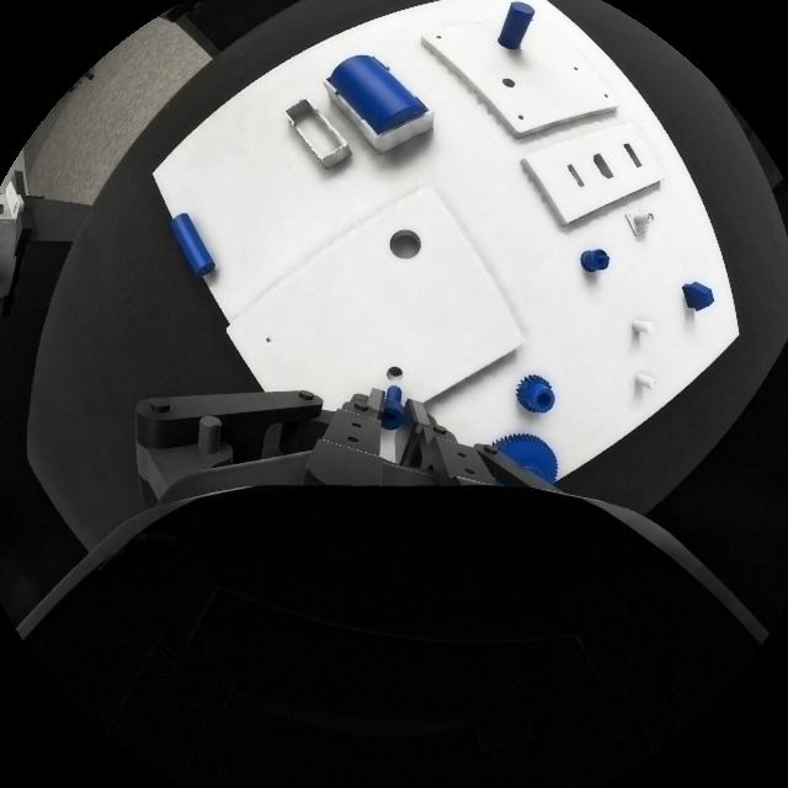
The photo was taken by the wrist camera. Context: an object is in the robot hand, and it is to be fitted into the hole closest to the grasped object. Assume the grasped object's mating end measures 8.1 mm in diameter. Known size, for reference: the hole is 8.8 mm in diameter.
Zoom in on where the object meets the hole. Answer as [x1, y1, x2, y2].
[330, 310, 460, 440]
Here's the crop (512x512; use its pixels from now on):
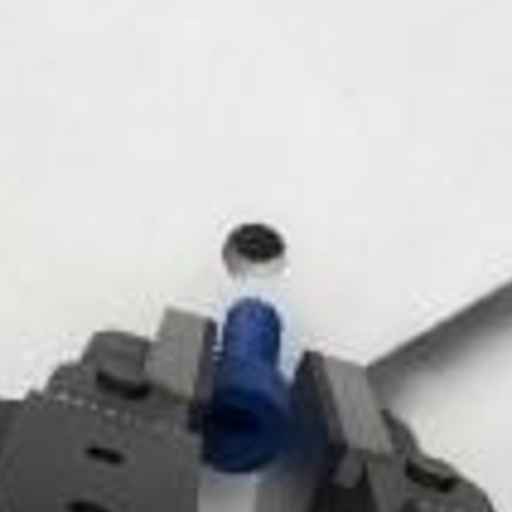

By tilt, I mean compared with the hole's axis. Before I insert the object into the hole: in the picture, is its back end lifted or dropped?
Dropped

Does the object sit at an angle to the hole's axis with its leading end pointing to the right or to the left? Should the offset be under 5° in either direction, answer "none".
none

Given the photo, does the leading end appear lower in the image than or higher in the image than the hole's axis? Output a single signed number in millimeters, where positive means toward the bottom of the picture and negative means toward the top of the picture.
8

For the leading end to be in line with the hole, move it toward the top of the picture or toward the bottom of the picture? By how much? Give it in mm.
Up, 8 mm

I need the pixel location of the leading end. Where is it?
x=253, y=324

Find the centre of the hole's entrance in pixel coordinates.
x=254, y=254

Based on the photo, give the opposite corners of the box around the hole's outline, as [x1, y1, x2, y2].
[223, 224, 285, 285]

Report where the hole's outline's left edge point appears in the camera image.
x=222, y=254

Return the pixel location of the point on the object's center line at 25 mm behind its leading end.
x=237, y=418

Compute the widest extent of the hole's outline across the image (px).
62 px

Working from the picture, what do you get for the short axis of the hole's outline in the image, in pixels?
61 px

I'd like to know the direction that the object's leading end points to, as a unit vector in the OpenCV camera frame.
[0.08, -0.46, 0.89]

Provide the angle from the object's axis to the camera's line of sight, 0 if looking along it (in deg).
27°

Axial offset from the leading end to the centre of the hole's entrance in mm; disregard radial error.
Can't tell exactly when looking along the axis: about 2 to 21 mm. A look from the side would help.

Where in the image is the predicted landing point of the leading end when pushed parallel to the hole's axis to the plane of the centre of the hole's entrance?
x=257, y=306
